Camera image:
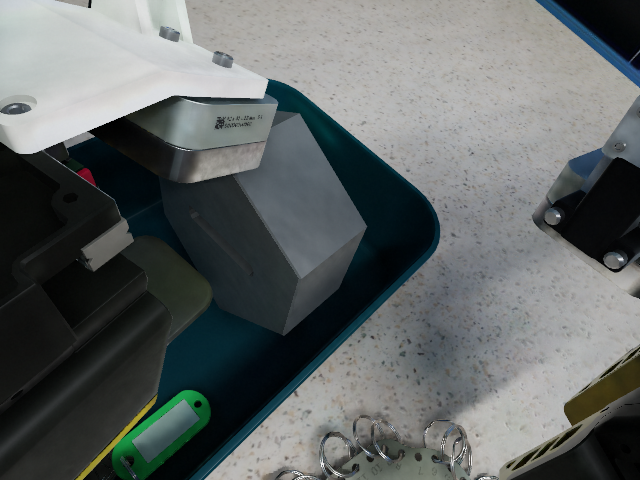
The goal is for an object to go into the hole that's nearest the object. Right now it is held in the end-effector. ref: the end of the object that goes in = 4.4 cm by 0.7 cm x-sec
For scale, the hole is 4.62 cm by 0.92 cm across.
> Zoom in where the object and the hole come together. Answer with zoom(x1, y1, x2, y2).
zoom(90, 140, 280, 330)
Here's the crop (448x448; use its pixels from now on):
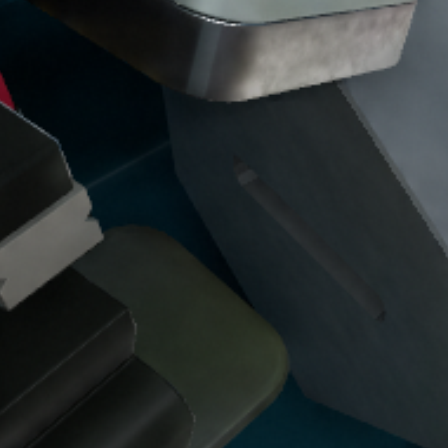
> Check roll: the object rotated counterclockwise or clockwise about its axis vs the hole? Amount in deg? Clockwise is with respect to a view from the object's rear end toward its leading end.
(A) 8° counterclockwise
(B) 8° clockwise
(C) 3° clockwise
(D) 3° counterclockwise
B
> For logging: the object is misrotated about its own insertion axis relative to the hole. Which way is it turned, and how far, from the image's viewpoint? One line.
clockwise 8 degrees
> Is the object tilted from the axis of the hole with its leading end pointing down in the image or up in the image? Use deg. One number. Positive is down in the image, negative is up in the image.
-5
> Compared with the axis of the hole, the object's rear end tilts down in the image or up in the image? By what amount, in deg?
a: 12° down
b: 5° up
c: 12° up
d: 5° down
d
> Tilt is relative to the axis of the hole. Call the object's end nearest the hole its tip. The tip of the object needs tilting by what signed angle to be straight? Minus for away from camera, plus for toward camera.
+9°
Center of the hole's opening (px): (306, 237)
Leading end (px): (224, 287)
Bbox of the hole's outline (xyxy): [232, 155, 385, 321]
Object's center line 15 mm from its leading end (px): (161, 336)
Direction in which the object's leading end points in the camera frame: [0.55, -0.54, 0.64]
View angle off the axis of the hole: 69°
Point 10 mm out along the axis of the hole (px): (264, 264)
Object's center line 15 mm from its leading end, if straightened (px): (153, 333)
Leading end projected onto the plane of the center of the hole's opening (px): (305, 235)
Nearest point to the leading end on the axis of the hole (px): (225, 288)
